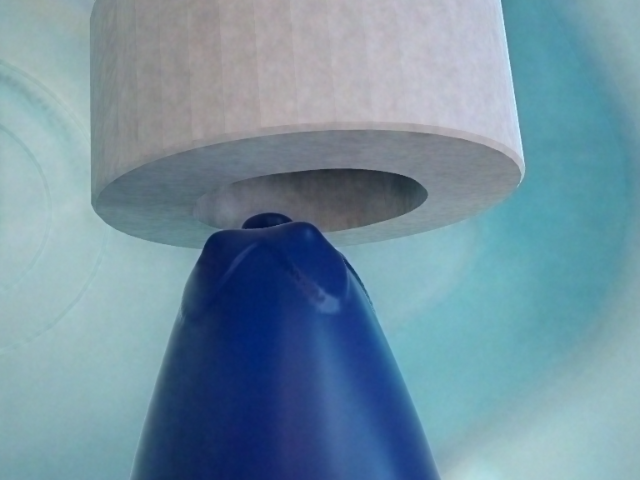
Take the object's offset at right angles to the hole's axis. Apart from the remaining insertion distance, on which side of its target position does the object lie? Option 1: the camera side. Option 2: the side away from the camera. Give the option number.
2

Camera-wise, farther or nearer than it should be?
Farther

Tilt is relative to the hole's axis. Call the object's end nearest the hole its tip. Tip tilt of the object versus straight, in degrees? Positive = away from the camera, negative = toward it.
+14°

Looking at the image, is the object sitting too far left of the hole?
Yes

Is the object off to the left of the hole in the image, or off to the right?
It's off to the left.
